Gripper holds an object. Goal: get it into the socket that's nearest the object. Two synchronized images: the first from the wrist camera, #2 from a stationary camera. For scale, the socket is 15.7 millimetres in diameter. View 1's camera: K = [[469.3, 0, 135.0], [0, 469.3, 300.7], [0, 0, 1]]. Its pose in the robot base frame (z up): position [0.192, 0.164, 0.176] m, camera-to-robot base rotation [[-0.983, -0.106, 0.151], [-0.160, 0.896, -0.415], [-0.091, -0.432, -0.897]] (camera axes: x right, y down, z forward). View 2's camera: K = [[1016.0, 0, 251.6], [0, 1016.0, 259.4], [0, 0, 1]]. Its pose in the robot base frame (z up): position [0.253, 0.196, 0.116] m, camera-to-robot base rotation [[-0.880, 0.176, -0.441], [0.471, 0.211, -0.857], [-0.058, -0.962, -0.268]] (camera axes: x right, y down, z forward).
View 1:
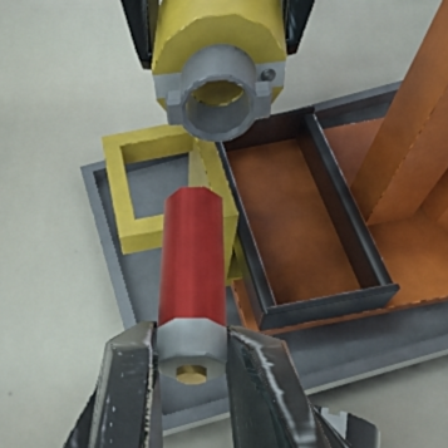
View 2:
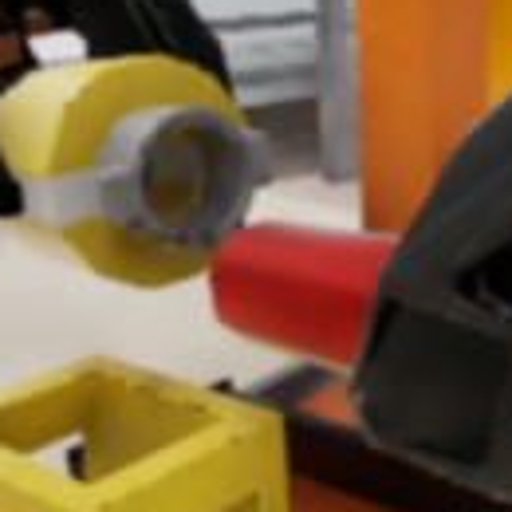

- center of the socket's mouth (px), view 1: [217, 111]
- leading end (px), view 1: [193, 204]
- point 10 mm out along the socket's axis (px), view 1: [217, 138]
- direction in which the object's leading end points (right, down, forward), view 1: [0.07, -0.86, 0.51]
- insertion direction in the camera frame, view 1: [0.09, -0.87, 0.49]
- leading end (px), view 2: [256, 280]
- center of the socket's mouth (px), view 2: [197, 178]
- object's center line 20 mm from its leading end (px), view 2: [362, 303]
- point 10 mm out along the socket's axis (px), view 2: [234, 182]
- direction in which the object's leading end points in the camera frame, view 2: [-0.55, -0.11, 0.83]
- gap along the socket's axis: 21.5 mm
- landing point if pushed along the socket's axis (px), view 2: [173, 258]
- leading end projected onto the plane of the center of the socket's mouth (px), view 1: [196, 144]
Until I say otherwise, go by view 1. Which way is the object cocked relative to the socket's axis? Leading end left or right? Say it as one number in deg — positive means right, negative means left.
-1
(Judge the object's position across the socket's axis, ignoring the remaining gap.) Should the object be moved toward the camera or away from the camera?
toward the camera
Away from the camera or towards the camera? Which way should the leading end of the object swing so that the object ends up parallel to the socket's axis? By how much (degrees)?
towards, 1°
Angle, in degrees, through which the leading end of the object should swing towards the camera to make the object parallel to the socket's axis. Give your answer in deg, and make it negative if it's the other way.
1
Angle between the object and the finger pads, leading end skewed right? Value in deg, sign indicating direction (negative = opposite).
2
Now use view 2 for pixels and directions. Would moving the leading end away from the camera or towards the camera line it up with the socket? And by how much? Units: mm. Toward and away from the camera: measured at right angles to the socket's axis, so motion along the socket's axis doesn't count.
away, 1.4 mm
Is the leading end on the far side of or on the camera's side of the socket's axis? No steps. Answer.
camera's side
